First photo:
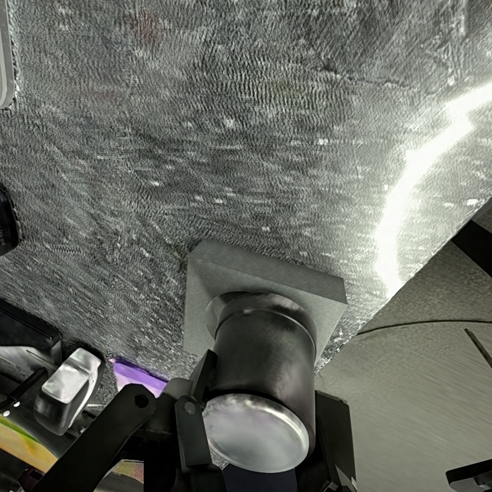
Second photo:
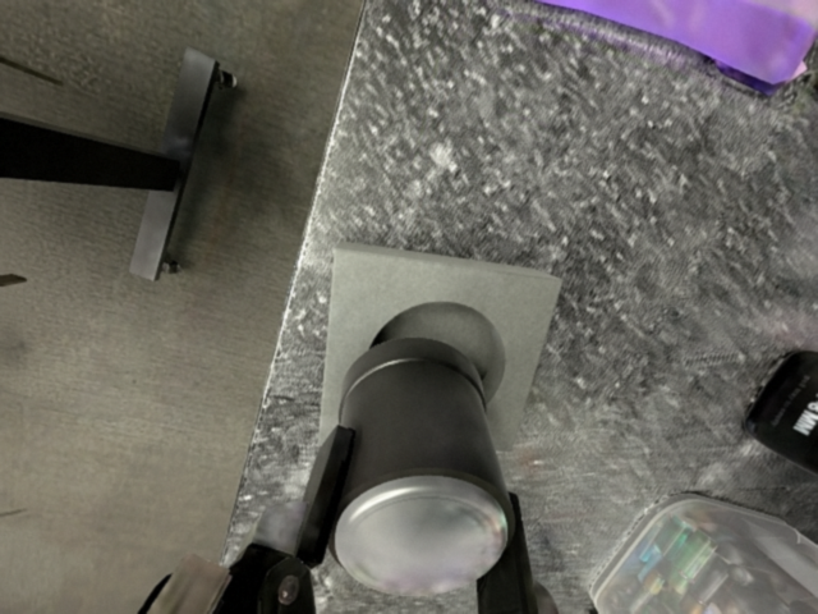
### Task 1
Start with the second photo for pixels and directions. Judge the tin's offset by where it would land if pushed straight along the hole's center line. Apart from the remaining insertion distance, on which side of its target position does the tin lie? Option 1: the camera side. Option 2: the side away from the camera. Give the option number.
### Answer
2
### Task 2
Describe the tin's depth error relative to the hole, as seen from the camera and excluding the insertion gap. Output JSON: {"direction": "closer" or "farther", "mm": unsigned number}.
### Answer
{"direction": "farther", "mm": 6.4}
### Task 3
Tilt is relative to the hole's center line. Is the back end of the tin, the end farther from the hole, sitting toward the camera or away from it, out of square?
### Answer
Away from it
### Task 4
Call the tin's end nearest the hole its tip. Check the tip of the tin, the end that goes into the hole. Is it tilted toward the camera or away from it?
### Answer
Toward the camera
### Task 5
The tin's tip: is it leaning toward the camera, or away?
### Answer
toward
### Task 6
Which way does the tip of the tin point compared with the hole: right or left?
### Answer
Right
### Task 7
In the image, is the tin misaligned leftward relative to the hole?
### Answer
Yes
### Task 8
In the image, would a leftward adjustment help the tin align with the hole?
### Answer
No
